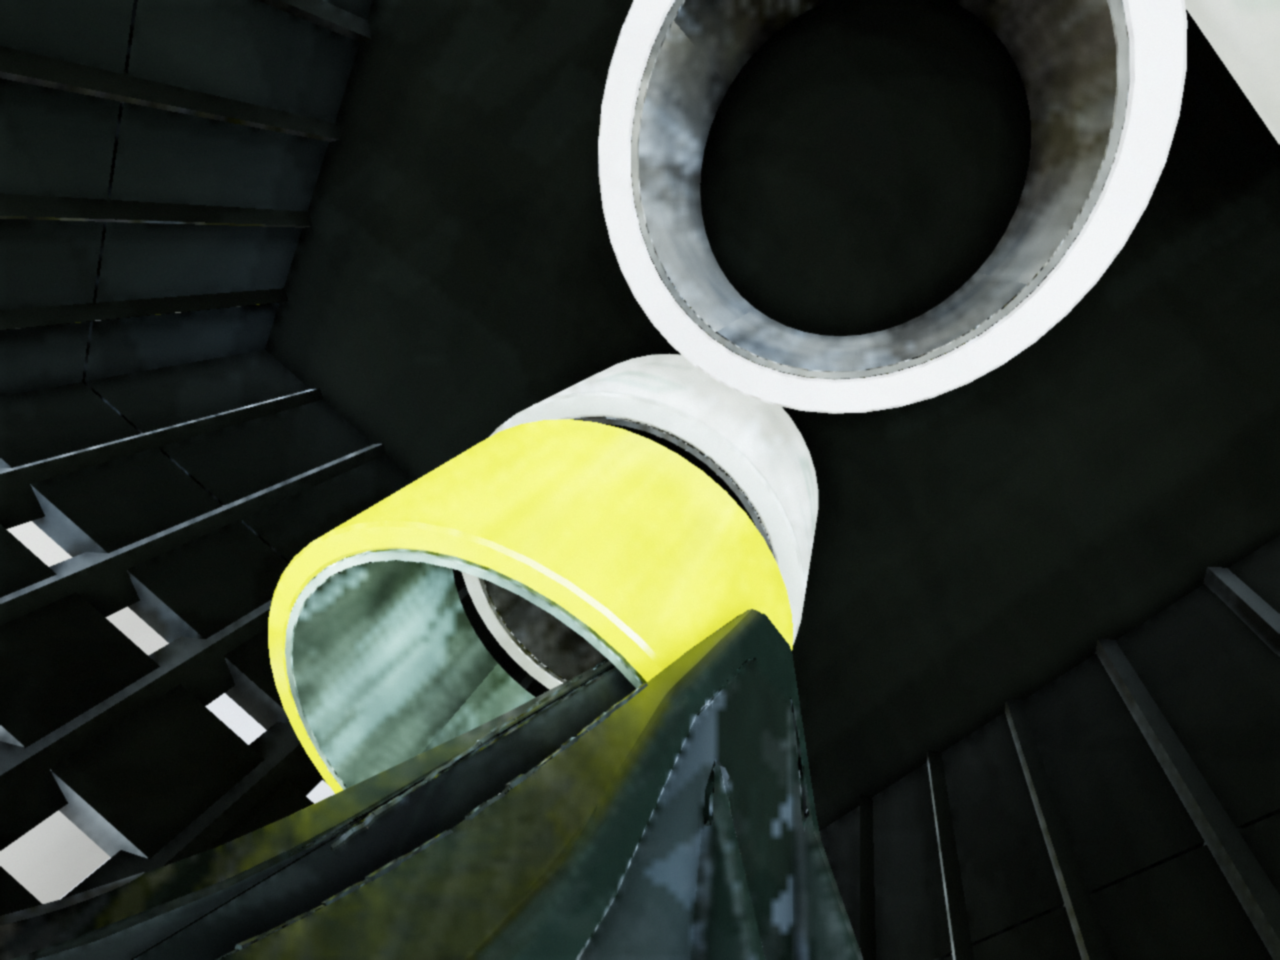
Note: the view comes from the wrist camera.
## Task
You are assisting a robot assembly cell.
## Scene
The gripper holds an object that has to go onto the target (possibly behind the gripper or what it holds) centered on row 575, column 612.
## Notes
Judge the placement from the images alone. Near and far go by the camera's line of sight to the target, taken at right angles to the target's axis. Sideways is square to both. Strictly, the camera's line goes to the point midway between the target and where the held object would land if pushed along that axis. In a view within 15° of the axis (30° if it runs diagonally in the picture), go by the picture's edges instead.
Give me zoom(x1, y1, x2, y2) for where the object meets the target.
zoom(220, 170, 960, 910)
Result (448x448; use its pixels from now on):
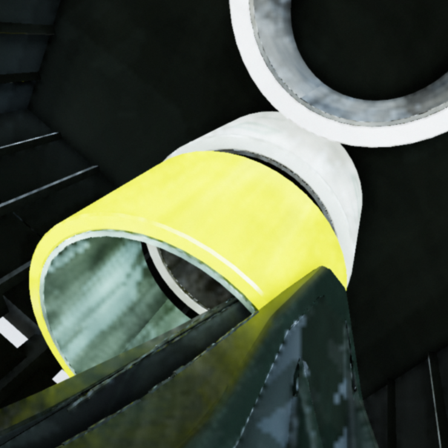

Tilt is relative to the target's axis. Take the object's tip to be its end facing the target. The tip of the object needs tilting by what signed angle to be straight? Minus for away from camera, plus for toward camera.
-4.1°

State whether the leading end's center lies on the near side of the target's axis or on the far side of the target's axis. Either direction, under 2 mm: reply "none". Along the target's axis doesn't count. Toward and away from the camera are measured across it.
none

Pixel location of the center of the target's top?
(237, 245)

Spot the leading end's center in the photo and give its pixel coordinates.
(226, 263)

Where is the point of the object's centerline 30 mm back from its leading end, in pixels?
(184, 320)

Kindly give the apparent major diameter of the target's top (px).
226 px

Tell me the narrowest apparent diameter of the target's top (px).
185 px

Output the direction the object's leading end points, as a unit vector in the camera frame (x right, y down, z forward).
[0.36, -0.40, 0.85]

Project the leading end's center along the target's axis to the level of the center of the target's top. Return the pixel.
(238, 247)

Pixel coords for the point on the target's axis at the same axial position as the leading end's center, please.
(225, 261)
